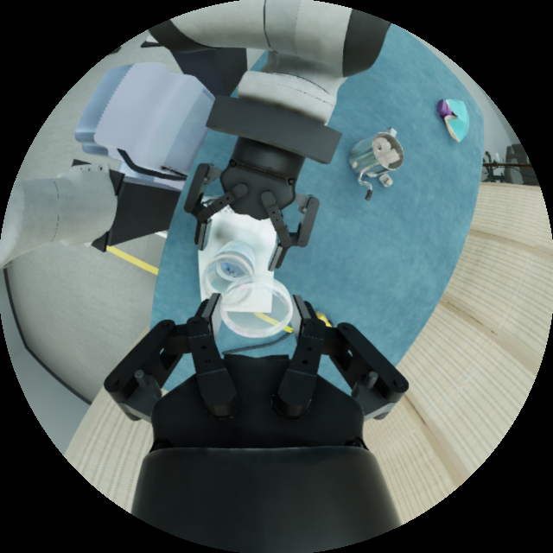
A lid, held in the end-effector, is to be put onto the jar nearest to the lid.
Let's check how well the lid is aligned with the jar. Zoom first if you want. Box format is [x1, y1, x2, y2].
[150, 230, 330, 410]
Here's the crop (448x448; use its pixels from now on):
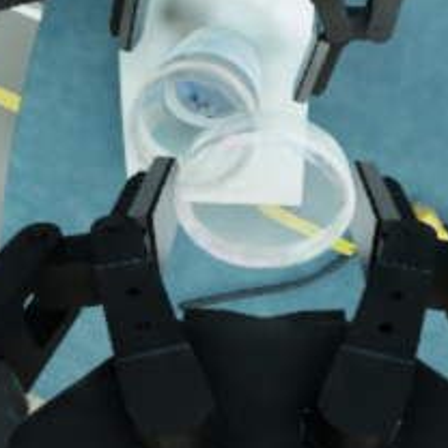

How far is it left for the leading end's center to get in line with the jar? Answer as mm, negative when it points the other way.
29.6

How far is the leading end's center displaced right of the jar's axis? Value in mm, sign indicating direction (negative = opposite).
29.6

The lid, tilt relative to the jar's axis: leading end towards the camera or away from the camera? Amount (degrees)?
10° towards

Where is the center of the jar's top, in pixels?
(189, 139)

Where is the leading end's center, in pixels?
(264, 186)

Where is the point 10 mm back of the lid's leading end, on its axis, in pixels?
(263, 206)

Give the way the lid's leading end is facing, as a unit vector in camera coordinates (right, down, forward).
[-0.07, -0.49, 0.87]

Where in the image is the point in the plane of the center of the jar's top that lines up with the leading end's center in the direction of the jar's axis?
(265, 142)

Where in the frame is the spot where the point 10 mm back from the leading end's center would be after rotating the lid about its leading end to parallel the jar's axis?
(264, 201)
